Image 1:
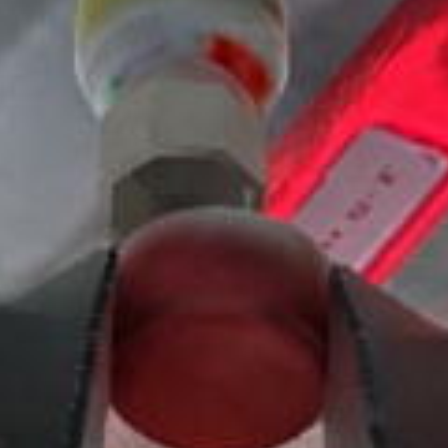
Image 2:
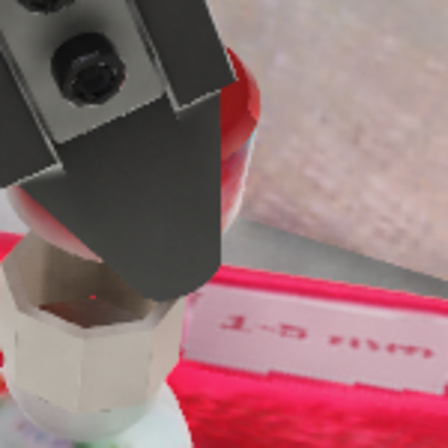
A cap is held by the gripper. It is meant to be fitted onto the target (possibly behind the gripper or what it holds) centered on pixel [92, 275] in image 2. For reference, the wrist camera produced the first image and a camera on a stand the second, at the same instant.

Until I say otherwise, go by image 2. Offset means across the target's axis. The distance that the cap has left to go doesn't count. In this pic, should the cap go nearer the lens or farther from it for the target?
Nearer
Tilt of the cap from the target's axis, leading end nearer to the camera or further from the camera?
further
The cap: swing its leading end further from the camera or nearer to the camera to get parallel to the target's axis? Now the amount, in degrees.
4° nearer
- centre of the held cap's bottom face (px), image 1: (224, 287)
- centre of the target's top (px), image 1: (180, 208)
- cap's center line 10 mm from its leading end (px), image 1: (217, 363)
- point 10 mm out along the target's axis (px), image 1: (180, 279)
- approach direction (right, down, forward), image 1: [-0.07, -0.69, 0.72]
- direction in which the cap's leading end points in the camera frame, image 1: [0.01, -0.69, 0.73]
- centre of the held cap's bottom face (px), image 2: (120, 182)
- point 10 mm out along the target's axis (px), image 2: (99, 195)
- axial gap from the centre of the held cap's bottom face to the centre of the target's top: 7 mm
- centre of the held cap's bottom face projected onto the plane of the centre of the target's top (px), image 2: (115, 238)
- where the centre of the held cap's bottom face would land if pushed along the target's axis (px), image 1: (223, 237)
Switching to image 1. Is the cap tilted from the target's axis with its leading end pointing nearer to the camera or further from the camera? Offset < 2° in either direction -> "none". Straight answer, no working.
none
